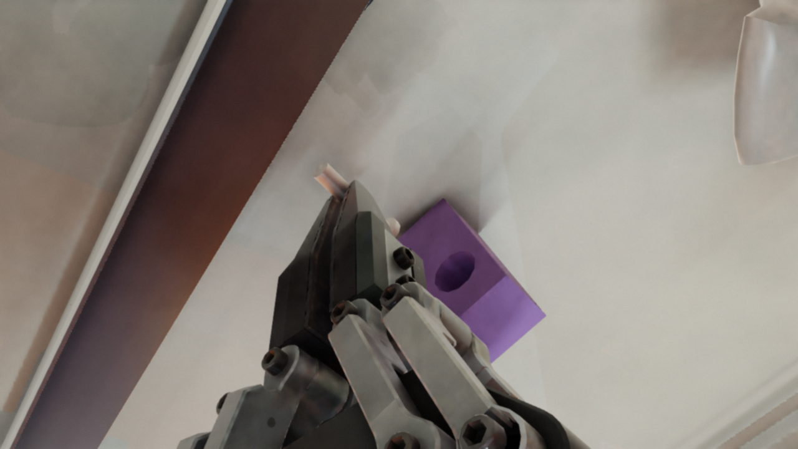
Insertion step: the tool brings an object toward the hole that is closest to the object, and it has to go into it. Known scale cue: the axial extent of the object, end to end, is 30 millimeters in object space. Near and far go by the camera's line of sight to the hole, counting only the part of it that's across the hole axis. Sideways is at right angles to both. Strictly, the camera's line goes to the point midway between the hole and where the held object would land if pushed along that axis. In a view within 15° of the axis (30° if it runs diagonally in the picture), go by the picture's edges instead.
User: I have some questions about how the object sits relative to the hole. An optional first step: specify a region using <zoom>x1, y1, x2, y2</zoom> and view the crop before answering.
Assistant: <zoom>260, 90, 520, 350</zoom>
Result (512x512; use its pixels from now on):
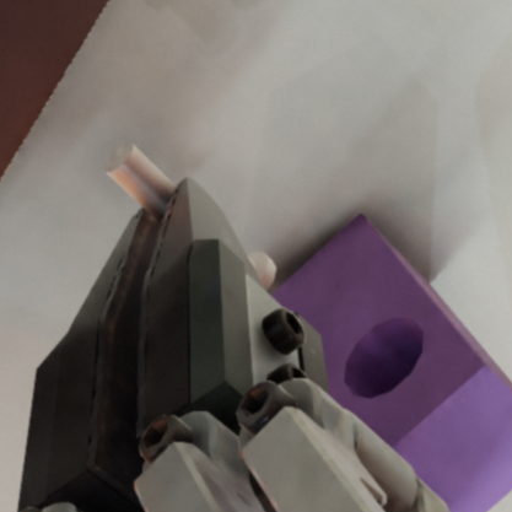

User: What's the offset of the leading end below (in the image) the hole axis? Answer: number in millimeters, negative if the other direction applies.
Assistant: 6

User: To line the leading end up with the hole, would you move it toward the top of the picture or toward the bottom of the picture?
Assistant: up

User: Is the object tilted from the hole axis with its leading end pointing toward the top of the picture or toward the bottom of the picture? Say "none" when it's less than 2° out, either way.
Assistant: none

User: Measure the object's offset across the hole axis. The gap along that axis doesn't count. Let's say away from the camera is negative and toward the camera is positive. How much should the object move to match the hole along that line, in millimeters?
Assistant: +2 mm

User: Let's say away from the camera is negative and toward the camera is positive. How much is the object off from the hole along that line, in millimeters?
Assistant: -2 mm

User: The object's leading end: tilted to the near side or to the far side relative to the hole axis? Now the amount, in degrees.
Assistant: near side, 3°

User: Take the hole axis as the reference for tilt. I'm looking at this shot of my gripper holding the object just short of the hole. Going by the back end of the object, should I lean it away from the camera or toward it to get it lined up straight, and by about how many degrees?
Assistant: Toward the camera, 3°
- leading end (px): (251, 284)
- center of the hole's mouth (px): (383, 357)
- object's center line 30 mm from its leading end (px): (118, 157)
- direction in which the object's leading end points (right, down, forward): [0.62, 0.61, 0.49]
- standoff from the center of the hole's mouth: 27 mm
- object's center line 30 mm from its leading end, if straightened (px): (118, 163)
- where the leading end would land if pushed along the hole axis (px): (352, 378)
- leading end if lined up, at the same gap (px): (283, 261)
